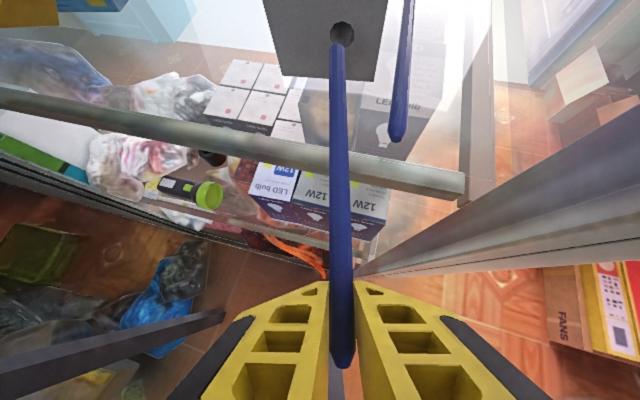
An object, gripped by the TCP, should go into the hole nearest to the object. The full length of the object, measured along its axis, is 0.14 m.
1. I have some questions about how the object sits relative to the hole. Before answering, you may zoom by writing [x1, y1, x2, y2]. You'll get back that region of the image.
[270, 0, 430, 160]
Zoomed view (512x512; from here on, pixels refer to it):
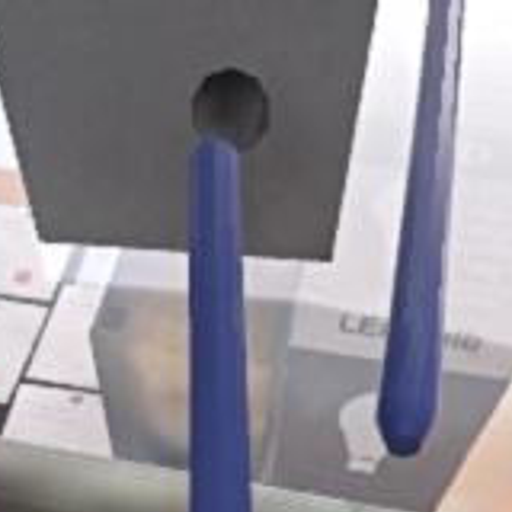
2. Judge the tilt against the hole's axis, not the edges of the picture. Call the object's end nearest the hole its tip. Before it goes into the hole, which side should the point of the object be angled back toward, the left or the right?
It should be angled back toward the right.
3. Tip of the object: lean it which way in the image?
Right
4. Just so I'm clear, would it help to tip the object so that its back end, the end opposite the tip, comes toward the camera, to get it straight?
Yes
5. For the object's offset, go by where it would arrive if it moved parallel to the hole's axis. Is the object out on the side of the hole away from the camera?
No
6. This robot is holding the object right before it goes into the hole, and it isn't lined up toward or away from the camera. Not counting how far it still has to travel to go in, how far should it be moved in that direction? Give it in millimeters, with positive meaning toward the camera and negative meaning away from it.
-5.2 mm
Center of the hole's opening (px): [230, 113]
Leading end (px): [213, 162]
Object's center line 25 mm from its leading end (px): [216, 307]
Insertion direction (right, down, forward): [0.19, -0.92, 0.34]
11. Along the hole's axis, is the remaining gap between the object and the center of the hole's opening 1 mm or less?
No
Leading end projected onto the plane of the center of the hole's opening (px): [232, 79]
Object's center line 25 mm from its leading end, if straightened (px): [186, 281]
